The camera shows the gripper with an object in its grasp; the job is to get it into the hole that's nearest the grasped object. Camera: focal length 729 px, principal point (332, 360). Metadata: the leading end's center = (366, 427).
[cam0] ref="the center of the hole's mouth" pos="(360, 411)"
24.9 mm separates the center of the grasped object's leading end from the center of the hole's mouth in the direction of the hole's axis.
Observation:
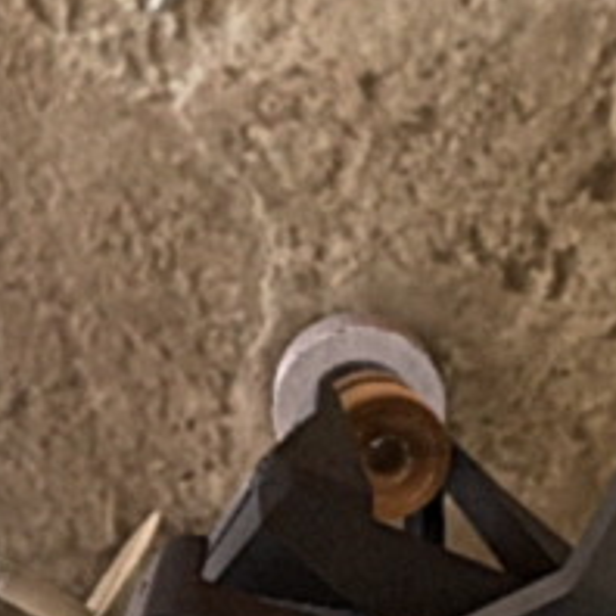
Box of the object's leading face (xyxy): [308, 370, 423, 482]
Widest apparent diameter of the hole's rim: 110 px
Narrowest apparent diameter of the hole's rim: 101 px
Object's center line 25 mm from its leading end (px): (385, 459)
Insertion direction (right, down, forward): [-0.04, -0.30, 0.95]
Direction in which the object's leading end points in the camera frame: [-0.14, -0.23, 0.96]
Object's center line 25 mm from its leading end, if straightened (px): (375, 466)
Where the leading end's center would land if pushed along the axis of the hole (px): (359, 396)
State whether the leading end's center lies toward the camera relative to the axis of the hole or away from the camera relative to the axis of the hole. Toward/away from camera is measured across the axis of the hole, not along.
Toward
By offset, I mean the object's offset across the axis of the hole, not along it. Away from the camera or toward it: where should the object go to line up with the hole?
Away from it
